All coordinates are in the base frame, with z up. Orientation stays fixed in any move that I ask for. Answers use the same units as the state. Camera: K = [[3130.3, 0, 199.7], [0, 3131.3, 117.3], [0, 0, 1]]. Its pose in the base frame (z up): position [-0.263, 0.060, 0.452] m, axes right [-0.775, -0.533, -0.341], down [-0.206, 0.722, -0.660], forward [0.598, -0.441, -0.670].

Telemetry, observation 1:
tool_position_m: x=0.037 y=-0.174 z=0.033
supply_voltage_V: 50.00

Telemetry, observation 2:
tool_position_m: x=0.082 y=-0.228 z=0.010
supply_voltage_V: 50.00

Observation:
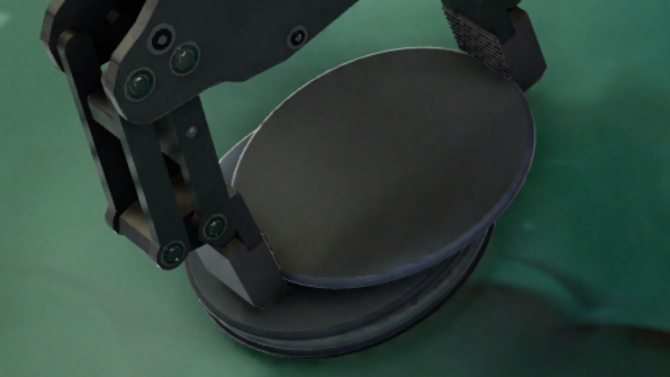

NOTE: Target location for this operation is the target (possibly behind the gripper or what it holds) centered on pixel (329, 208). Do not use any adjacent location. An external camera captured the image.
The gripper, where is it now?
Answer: x=0.082 y=-0.228 z=0.010

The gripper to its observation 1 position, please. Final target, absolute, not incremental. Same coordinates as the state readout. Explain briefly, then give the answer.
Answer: Now at x=0.082 y=-0.228 z=0.010
Move by x=-0.045 y=0.054 z=0.023
x: 0.082 - 0.045 = 0.037
y: -0.228 + 0.054 = -0.174
z: 0.010 + 0.023 = 0.033
Final answer: x=0.037 y=-0.174 z=0.033

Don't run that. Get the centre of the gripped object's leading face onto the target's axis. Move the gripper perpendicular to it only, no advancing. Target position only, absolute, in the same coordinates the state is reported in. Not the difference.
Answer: x=0.091 y=-0.218 z=0.010
